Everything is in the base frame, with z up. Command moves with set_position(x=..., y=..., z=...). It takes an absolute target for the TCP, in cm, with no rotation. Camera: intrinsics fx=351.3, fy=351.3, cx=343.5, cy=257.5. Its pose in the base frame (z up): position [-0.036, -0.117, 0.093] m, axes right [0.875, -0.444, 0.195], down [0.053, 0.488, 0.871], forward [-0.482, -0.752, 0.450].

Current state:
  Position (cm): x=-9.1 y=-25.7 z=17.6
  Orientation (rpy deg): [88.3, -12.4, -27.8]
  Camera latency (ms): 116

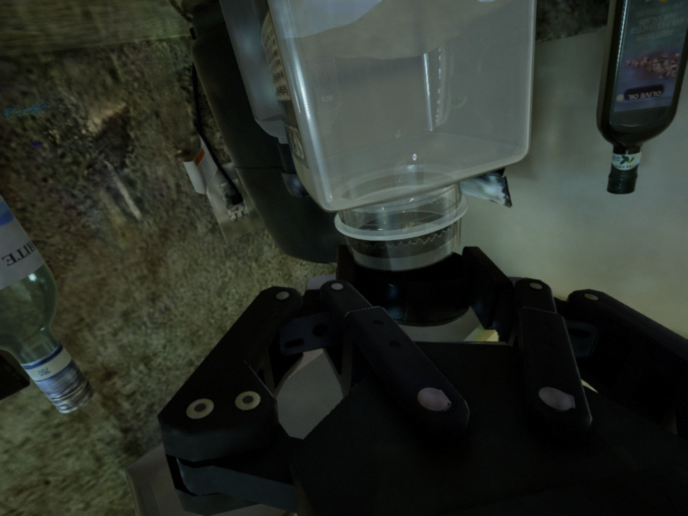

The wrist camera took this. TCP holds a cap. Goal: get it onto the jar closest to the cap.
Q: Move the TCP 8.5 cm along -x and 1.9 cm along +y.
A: set_position(x=-17.6, y=-23.8, z=17.6)
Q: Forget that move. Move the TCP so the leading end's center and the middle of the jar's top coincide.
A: set_position(x=-9.4, y=-25.7, z=16.8)
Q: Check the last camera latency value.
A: 116 ms
